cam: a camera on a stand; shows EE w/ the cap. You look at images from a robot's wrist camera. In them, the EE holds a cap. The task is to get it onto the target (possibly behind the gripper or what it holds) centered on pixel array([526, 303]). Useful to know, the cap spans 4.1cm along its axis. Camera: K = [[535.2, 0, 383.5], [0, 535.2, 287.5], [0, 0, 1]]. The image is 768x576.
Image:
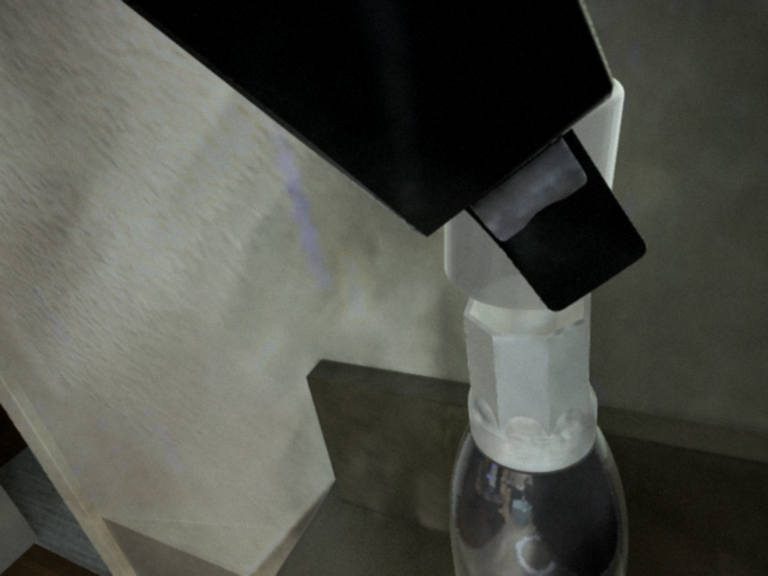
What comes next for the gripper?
Swing the cap's top 5° left and 6° away from the camera, pivoting on its lower end. Shift the cap 5.6 mm towards the camera. Then slide it straight on.
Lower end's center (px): (520, 263)
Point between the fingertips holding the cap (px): (561, 228)
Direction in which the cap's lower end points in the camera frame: [0.09, 0.81, 0.57]
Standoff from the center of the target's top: 7.8 mm
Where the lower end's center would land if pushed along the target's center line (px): (521, 292)
